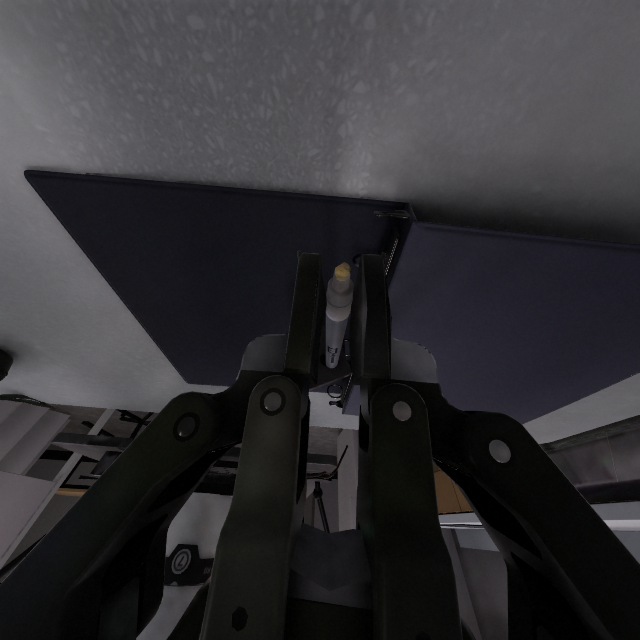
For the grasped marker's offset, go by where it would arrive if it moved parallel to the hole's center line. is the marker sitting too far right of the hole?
yes
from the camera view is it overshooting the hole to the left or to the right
to the right
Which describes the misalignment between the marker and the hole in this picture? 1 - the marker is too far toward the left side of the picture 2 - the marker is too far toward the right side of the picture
2
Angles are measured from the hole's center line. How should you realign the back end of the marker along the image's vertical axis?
Tilt it down
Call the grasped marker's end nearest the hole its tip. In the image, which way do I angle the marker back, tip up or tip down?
Tip up
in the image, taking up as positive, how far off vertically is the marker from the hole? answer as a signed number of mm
-3.0 mm
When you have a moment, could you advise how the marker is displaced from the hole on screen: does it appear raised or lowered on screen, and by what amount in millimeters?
Lowered, 3.0 mm
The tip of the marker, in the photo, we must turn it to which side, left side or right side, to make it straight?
left
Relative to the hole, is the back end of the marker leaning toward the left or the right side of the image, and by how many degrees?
Toward the left side, 5 degrees
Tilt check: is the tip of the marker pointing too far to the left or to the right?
right
